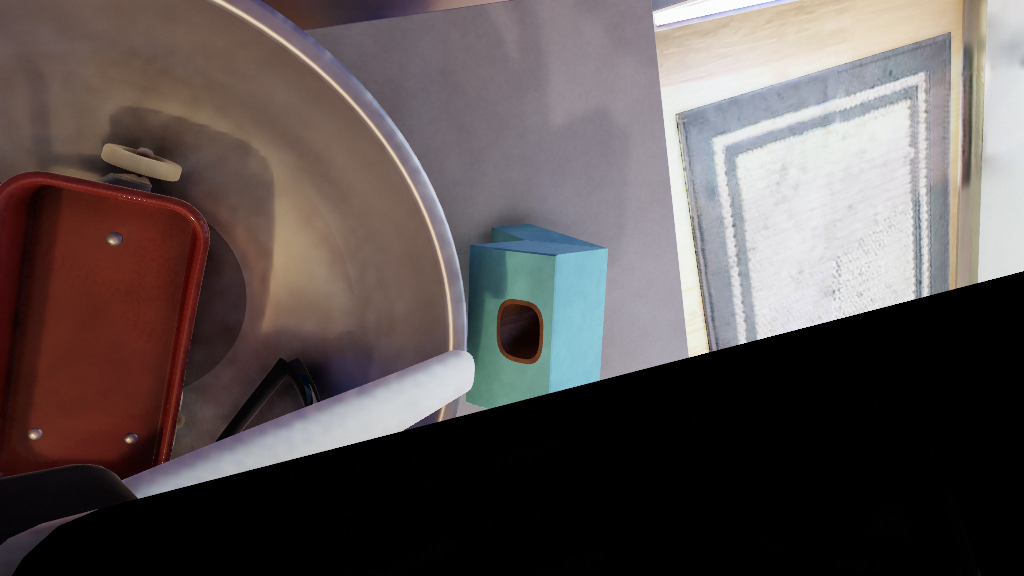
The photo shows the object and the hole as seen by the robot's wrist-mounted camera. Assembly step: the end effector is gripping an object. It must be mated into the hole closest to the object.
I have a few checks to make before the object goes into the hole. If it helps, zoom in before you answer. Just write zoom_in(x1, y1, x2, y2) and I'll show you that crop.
zoom_in(330, 250, 630, 550)
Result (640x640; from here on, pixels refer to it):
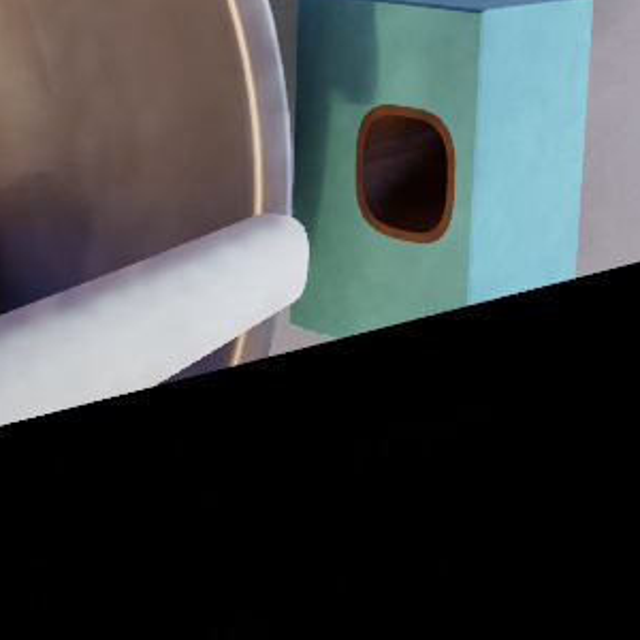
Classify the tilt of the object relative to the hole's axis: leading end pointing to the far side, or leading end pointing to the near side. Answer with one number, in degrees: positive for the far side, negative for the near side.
+17
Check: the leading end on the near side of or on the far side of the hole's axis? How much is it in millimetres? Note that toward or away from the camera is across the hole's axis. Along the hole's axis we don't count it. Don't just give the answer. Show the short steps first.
Leading end at (278, 256), hole at (404, 173)
Gap along the axis ≈ 30.5 mm
Pushed straight in, it lands at (419, 209)
Its miss has a component of 3.8 px to the near side
Scale that way ≈ 5.53 px/mm
Offset = 3.8 / 5.53 = 0.7 mm
So: Near side, 0.7 mm
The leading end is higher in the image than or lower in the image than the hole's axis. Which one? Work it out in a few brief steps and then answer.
Leading end at (278, 256), hole at (404, 173)
Gap along the axis ≈ 30.5 mm
Pushed straight in, it lands at (419, 209)
Its miss has a component of 38.7 px toward the bottom of the picture
Scale that way ≈ 6.98 px/mm
Offset = 38.7 / 6.98 = 5.5 mm
So: Lower
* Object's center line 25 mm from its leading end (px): (181, 301)
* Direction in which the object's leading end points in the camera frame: [0.33, -0.06, 0.94]
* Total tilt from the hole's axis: 18 degrees
